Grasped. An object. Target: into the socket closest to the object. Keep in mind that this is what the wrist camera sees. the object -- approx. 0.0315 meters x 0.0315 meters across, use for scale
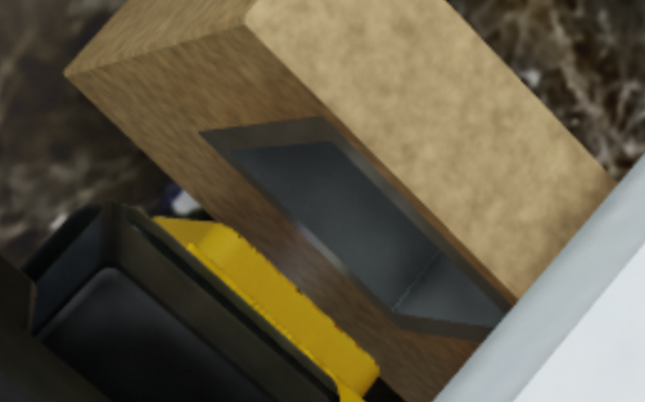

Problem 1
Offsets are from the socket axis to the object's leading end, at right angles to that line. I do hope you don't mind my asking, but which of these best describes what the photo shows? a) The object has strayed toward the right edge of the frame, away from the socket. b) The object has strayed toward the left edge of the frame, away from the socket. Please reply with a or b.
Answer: b

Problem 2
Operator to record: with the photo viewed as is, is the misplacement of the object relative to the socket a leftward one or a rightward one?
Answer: Leftward

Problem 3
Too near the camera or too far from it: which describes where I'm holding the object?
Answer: Too near the camera.
